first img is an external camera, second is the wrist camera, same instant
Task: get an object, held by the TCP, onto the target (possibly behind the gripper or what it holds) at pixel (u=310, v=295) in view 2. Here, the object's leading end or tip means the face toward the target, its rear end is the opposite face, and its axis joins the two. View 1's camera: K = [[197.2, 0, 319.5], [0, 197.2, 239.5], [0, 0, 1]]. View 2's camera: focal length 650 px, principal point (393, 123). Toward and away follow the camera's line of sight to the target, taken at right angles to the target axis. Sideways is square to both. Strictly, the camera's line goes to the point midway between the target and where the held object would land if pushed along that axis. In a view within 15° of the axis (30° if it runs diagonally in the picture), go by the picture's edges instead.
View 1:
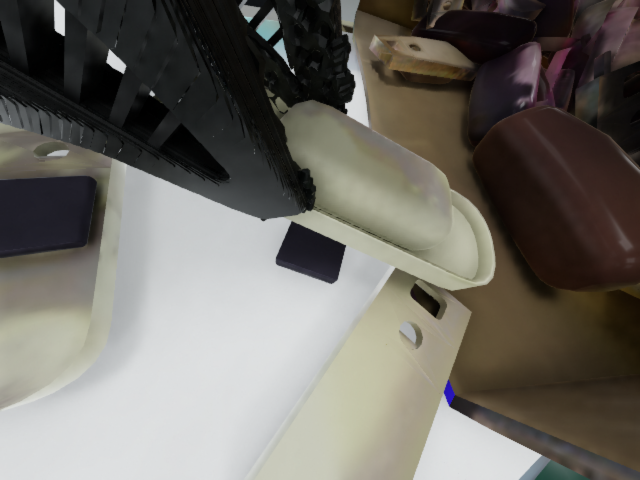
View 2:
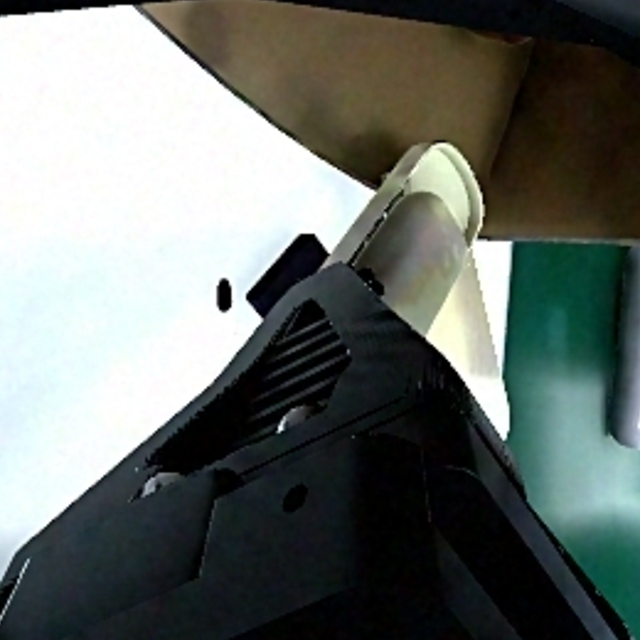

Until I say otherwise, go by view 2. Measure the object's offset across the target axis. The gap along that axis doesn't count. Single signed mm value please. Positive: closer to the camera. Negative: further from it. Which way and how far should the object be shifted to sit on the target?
-5
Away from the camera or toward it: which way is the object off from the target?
toward
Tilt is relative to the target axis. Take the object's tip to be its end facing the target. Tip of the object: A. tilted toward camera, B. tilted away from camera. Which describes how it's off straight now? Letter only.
A
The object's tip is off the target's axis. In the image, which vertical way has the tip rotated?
Down
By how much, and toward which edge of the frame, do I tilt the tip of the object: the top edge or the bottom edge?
5° toward the top edge
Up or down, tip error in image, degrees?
Down 5°
